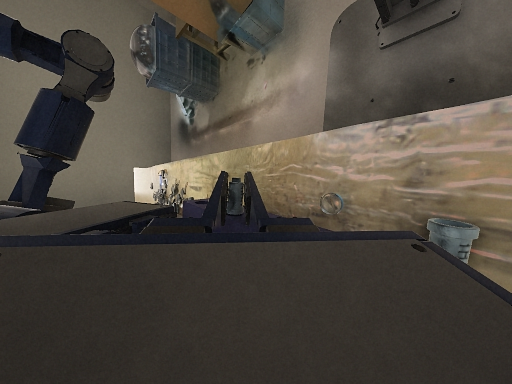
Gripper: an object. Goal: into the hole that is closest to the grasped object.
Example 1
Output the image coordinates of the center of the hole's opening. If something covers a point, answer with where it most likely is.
[234, 213]
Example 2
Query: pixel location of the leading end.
[234, 211]
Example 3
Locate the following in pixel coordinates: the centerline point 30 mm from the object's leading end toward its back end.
[236, 181]
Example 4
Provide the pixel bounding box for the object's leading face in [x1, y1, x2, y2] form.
[225, 209, 243, 214]
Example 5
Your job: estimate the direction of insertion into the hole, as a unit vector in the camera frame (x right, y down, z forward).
[-0.07, 0.99, 0.14]
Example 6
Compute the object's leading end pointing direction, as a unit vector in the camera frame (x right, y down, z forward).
[-0.08, 0.98, 0.18]
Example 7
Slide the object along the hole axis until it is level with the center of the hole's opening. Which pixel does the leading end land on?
[234, 214]
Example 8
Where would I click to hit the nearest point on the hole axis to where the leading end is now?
[234, 211]
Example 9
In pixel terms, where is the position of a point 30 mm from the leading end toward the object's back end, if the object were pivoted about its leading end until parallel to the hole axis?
[236, 181]
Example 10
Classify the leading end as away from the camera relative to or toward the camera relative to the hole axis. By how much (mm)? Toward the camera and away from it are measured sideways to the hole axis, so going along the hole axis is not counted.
Hard to tell from this view: somewhere between 12.0 mm toward and 3.0 mm away. A closer look or another angle would help.
